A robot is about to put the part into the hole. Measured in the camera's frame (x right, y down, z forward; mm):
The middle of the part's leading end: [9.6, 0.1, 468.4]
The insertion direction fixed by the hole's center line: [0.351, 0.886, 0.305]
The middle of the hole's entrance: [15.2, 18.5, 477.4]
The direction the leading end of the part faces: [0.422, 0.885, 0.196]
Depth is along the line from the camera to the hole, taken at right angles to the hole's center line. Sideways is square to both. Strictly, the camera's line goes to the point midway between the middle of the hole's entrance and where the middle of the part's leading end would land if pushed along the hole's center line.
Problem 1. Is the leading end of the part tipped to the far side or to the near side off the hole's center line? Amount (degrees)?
Near side, 6°
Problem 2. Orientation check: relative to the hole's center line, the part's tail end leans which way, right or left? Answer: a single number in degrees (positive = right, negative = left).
-4
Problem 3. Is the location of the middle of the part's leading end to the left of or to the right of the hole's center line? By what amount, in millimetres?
Right, 1.7 mm
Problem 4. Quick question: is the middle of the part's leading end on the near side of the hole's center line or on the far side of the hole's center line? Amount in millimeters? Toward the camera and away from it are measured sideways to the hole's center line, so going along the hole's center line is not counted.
Near side, 2.8 mm
